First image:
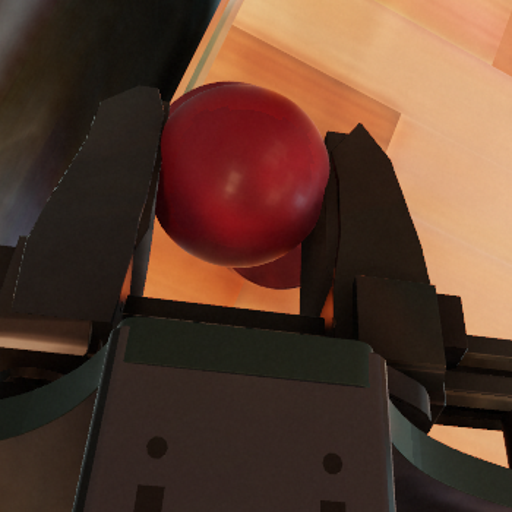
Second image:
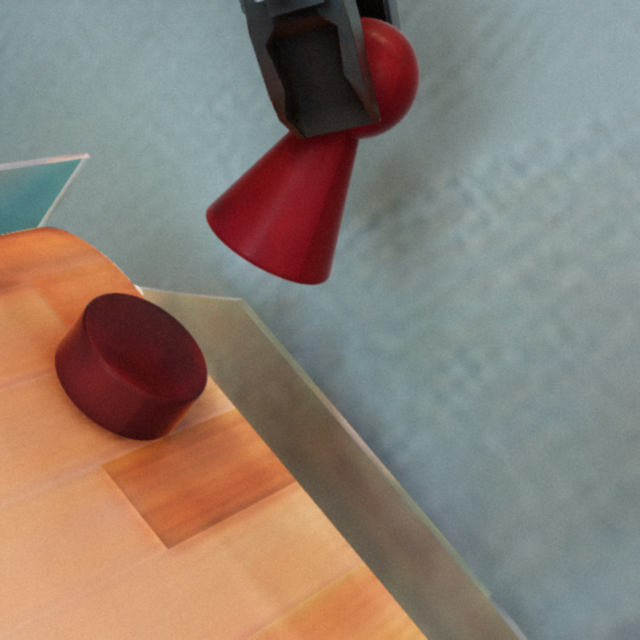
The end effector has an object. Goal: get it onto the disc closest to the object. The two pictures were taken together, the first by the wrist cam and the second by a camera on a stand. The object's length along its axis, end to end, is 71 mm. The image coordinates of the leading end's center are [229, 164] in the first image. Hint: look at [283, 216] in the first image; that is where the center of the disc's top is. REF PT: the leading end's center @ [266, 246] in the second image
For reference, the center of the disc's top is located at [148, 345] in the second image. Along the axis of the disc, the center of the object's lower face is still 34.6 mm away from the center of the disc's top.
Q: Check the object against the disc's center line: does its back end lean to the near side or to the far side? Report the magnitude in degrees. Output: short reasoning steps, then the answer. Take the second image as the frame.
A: If it were straight, the object would be seen about 61° from end-on
It's seen about 71° from end-on
Its back end leans 71 - 61 = 10° to the far side, so its leading end points to the near side
Answer: far side, 10°
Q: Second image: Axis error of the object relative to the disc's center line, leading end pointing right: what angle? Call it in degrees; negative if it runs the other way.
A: 9
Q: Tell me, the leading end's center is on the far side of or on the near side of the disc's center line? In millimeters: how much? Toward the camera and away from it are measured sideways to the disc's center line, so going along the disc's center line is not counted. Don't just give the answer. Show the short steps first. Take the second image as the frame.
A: The second image: leading end at [266, 246], disc at [148, 345]
The first image: leading end at [229, 164], disc at [283, 216]
Let g be the gap along the axis, d the offset away from the second image's camera, and s the offset to the right in the second image
s ≈ 8.1 mm
In the second image it looks 42.1 mm out along the axis: 0.82 g + 0.57 d - 0.01 s = 42.1
In the first image it looks -10.3 mm out along the axis: 0.28 g - 0.92 d + 0.26 s = -10.3
Solving: g = 34.7 mm, d = 24.1 mm
Answer: far side, 24.1 mm
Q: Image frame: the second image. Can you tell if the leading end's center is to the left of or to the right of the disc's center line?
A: right
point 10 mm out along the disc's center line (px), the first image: [294, 214]
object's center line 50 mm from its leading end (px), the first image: [239, 173]
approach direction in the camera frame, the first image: [-0.32, 0.20, 0.93]
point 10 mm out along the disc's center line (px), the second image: [166, 322]
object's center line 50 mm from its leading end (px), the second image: [353, 92]
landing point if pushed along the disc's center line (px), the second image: [200, 326]
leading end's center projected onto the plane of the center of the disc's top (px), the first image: [201, 178]
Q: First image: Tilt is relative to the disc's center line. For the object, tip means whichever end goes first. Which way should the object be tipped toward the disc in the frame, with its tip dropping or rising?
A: dropping
